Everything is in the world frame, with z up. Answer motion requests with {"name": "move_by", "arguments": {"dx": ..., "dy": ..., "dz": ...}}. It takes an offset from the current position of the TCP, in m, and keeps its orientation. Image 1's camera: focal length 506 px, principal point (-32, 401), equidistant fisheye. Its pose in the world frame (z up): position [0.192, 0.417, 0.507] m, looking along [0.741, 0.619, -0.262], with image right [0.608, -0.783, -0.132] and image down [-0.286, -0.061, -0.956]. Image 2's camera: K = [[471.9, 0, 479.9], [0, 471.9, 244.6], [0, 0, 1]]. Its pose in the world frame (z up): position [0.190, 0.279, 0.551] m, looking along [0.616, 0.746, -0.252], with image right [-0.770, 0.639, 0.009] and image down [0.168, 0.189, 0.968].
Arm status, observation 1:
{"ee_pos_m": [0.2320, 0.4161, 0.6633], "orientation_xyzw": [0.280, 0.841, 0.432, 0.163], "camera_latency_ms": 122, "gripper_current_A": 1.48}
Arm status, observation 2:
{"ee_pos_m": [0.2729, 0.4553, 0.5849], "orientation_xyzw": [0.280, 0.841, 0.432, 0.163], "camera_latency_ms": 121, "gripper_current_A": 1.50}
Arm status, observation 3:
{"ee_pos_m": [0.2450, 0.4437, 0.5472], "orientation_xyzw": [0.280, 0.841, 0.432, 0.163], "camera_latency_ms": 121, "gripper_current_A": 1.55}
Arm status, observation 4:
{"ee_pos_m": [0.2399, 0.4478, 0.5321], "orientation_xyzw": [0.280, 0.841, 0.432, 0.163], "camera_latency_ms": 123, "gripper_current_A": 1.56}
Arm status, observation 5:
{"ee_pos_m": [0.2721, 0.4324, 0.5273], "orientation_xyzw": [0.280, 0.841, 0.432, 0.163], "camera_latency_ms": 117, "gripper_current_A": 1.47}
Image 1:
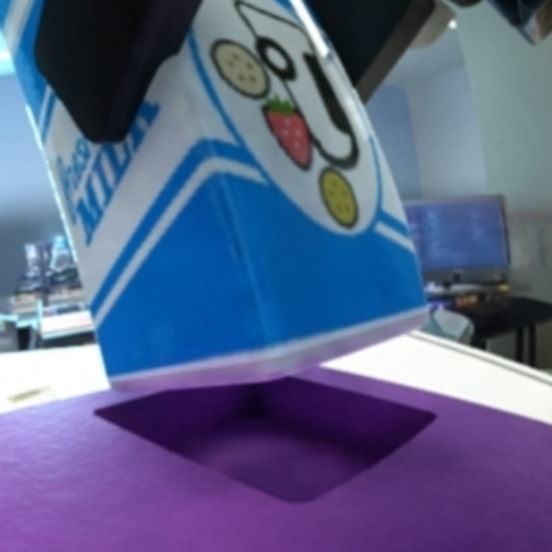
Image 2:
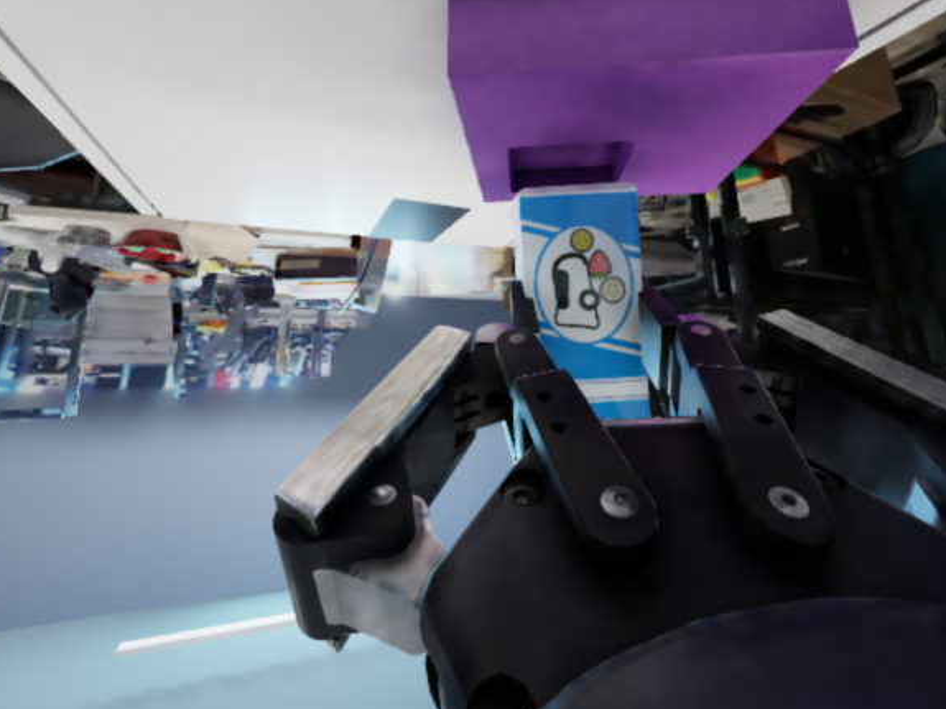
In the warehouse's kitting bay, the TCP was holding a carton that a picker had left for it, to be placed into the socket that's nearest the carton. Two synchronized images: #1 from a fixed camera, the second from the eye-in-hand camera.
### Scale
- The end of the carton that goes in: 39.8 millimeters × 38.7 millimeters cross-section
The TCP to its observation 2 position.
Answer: {"name": "move_by", "arguments": {"dx": 0.0008, "dy": 0.0229, "dz": 0.0576}}
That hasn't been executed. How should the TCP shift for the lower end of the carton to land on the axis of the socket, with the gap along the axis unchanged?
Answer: {"name": "move_by", "arguments": {"dx": -0.0002, "dy": -0.0002, "dz": 0.0000}}
